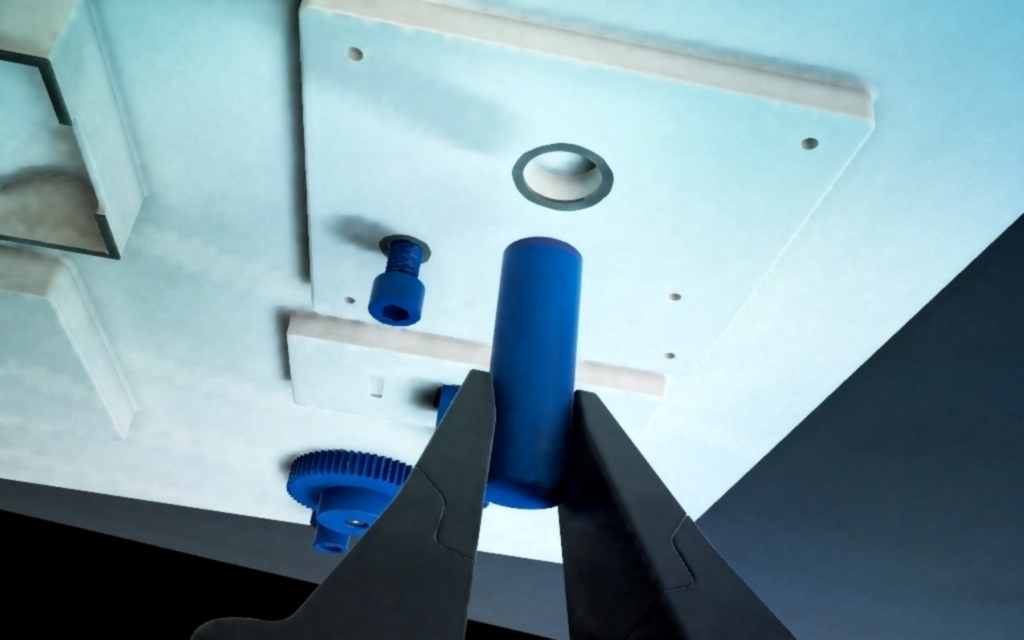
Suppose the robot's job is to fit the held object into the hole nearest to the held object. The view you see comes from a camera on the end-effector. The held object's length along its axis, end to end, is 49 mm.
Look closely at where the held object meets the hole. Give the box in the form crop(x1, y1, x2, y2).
crop(310, 0, 880, 570)
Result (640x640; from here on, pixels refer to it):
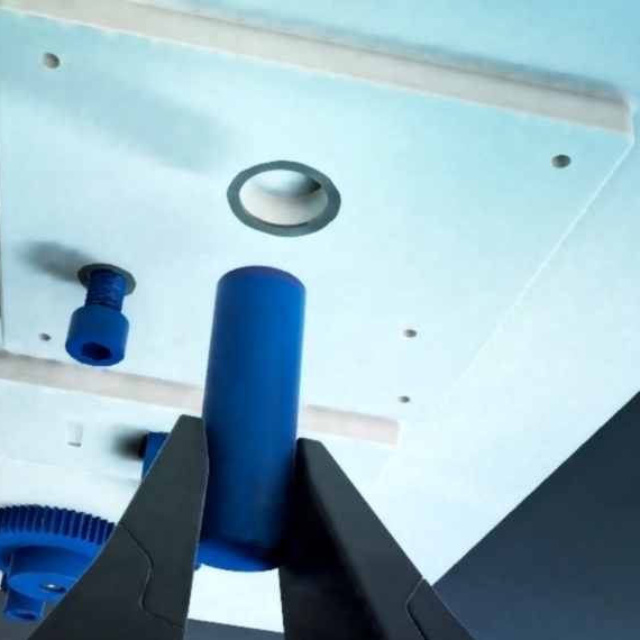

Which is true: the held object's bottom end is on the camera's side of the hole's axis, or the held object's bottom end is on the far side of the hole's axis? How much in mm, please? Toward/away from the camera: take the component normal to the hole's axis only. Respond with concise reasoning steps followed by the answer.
Leading end at [261, 289], hole at [283, 200]
Gap along the axis ≈ 23.6 mm
Pushed straight in, it lands at [272, 187]
Its miss has a component of 11.6 px towards the camera
Scale that way ≈ 3.45 px/mm
Offset = 11.6 / 3.45 = 3.4 mm
Final answer: 3.4 mm to the camera's side

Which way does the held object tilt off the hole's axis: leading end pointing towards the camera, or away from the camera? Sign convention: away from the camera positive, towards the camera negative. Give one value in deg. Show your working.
If it were straight, the held object would be seen about 55° from end-on
It's seen about 57° from end-on
Its back end leans 57 - 55 = 2° away from the camera, so its leading end points towards the camera
Final answer: -2
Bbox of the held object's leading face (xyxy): [216, 263, 306, 312]
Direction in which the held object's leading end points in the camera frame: [0.10, -0.87, 0.48]
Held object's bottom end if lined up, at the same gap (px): [273, 301]
